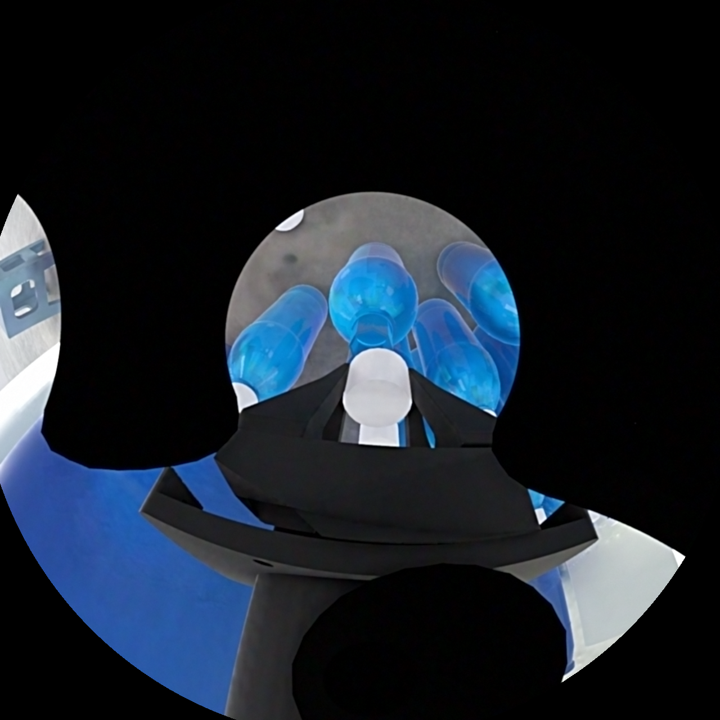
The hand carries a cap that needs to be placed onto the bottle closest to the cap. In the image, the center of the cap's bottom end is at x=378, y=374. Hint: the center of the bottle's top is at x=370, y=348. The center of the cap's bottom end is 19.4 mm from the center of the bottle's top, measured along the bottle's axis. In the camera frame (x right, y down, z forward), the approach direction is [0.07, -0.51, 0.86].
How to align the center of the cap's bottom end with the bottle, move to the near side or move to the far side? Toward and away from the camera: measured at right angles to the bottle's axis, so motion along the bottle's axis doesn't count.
Near side
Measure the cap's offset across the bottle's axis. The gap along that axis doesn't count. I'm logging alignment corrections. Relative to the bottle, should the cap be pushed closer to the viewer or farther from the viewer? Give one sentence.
It should be pushed closer to the viewer.
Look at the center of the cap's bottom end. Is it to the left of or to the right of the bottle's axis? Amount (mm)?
Right, 5 mm
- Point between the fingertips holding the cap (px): x=378, y=375
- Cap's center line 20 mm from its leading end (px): x=377, y=399
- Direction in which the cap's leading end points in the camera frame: [0.08, -0.52, 0.85]
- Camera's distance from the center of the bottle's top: 14.9 cm
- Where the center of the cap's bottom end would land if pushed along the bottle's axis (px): x=378, y=355
